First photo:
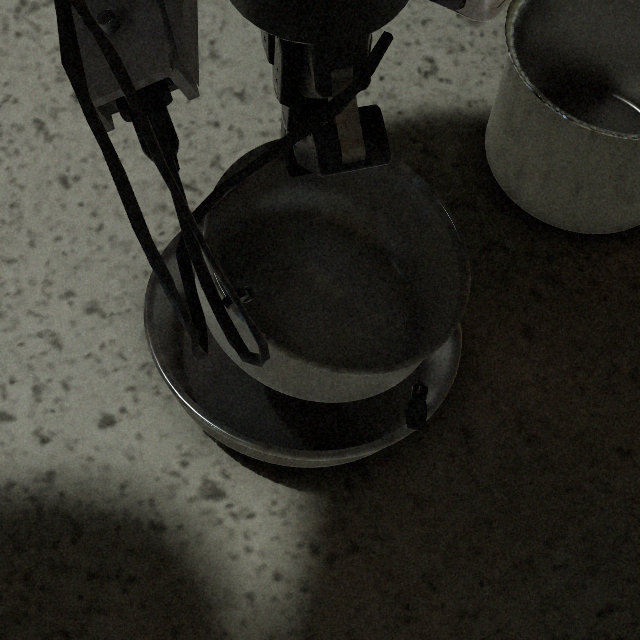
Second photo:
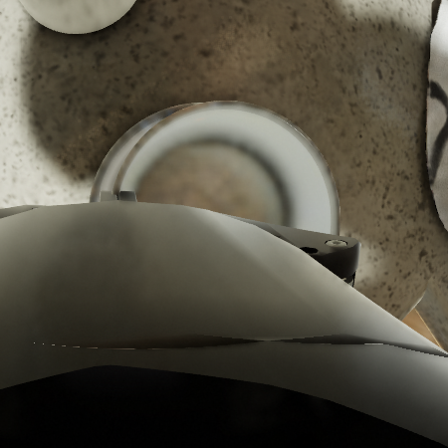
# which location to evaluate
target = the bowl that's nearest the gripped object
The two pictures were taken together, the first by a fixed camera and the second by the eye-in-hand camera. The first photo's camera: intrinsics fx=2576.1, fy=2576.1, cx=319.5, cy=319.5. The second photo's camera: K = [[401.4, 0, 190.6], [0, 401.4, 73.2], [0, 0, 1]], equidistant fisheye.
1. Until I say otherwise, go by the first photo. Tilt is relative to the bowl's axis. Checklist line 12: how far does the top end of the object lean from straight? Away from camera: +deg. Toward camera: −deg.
-2°
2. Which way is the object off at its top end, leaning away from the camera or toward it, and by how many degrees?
Toward the camera, 2°
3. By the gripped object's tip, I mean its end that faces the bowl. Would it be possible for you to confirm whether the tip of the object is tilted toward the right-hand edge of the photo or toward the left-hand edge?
It is tilted toward the left-hand edge.
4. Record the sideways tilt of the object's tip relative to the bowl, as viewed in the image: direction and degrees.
Left, 9°
